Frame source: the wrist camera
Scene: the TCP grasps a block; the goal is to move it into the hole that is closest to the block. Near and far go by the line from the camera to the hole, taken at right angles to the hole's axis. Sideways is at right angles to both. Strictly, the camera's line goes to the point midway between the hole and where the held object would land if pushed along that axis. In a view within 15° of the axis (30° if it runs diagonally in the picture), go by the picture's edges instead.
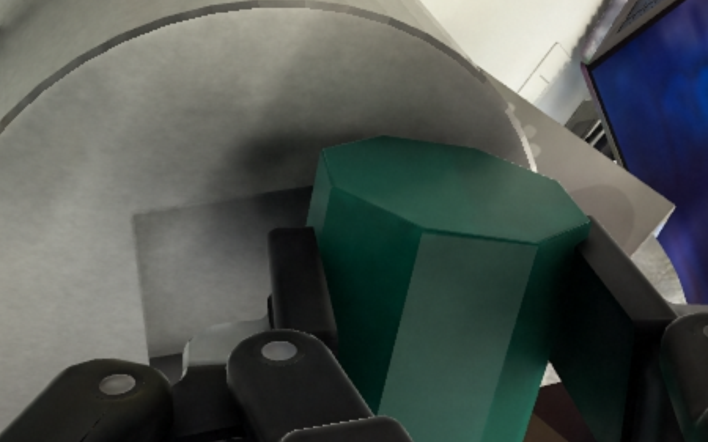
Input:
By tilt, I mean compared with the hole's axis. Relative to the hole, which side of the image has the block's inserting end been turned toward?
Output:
Right

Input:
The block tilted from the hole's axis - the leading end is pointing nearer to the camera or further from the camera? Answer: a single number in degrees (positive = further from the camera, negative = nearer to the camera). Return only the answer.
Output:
13

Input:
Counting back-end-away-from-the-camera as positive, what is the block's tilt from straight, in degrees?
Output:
-13 degrees

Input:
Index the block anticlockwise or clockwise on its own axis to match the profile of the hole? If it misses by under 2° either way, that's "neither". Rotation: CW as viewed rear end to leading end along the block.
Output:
Anticlockwise

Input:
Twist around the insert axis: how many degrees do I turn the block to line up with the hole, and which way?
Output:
13°, counterclockwise

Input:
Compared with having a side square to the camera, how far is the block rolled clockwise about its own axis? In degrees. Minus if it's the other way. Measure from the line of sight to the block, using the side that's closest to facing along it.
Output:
31

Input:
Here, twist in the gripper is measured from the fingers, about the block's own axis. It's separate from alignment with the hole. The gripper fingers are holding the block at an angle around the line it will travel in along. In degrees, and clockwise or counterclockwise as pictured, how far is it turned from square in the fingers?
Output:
11 degrees, clockwise
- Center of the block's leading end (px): (402, 250)
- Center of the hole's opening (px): (250, 293)
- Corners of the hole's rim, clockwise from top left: (130, 212), (357, 178), (352, 362), (153, 396)
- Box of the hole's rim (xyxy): [130, 178, 357, 396]
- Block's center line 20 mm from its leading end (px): (422, 305)
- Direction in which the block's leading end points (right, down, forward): [-0.02, -0.42, 0.91]
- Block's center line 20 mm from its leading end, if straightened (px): (442, 323)
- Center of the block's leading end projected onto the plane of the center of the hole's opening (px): (390, 230)
